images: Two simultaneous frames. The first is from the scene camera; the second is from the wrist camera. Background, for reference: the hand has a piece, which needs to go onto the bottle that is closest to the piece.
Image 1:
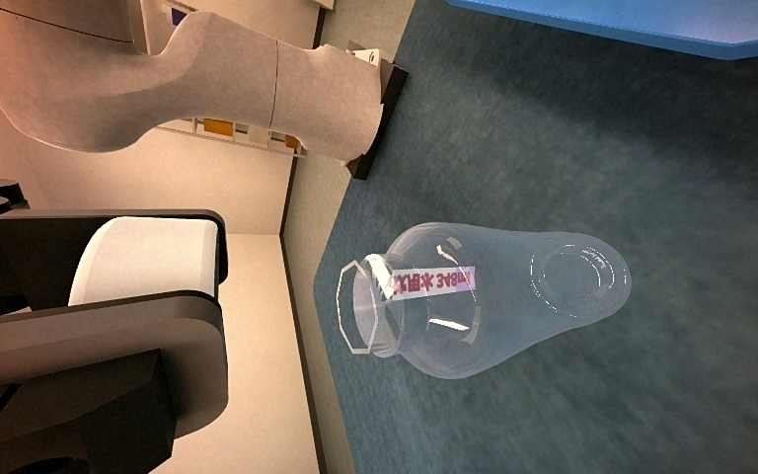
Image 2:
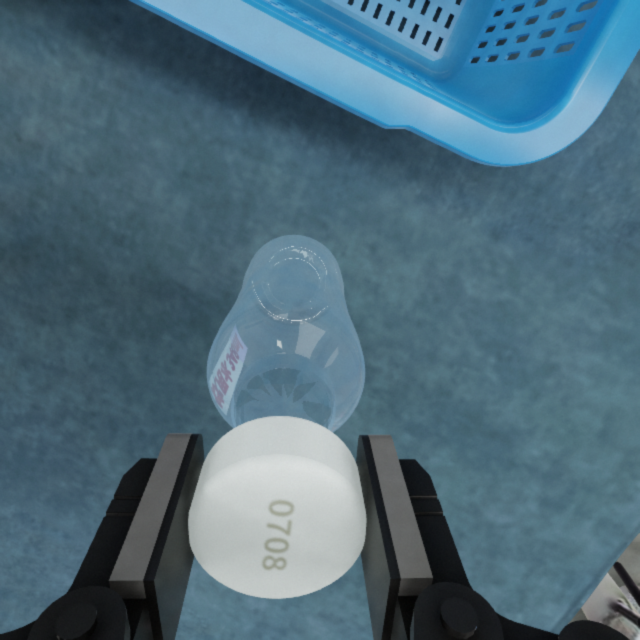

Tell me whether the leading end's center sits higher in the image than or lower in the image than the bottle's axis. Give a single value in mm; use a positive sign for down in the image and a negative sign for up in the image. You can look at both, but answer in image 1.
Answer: -6
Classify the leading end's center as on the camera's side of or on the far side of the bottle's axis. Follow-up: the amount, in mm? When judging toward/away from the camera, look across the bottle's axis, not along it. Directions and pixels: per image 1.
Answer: 6 mm to the camera's side
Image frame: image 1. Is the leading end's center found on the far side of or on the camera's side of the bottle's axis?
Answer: Camera's side
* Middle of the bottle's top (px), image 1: (353, 306)
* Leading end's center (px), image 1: (216, 298)
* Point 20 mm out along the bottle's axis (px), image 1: (289, 315)
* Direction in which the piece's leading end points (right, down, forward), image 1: [0.84, 0.01, 0.54]
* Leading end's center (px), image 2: (280, 480)
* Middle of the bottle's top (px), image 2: (282, 425)
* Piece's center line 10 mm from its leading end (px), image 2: (279, 512)
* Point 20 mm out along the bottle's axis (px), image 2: (278, 465)
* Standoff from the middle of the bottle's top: 37 mm
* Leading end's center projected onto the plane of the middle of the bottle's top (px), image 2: (286, 400)
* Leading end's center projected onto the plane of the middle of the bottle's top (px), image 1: (360, 285)
